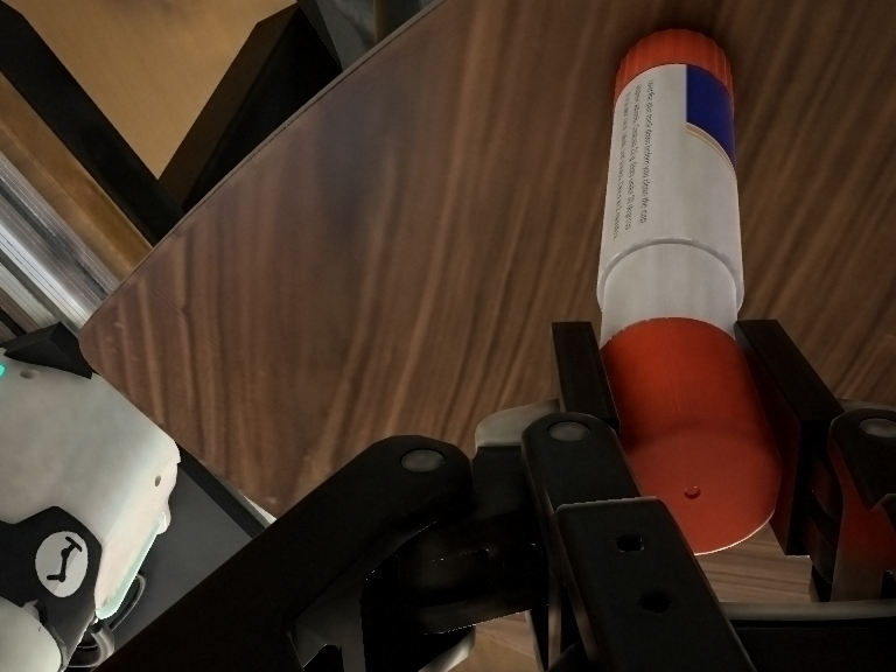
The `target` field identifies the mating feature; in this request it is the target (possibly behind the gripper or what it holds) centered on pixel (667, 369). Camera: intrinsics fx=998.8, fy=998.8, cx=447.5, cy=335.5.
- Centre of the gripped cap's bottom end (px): (666, 384)
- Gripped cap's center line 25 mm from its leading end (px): (691, 489)
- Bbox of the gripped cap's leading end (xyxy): [584, 316, 749, 446]
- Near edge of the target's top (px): (668, 317)
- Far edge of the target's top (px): (666, 416)
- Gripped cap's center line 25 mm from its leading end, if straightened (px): (664, 506)
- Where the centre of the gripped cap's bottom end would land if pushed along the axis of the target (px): (666, 367)
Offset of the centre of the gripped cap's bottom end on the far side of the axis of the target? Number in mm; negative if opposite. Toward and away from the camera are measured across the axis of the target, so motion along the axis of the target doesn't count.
-0.3
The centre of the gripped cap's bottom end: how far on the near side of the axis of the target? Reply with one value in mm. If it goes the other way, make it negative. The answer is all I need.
0.3
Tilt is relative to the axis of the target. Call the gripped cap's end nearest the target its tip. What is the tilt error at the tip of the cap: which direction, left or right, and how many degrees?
Left, 9°
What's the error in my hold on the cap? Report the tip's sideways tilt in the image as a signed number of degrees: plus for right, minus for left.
-9°
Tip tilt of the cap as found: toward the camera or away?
As found, the tip is tilted 8° away from the camera.
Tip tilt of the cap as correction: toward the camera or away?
As correction, the tip should be tilted 8° toward the camera.
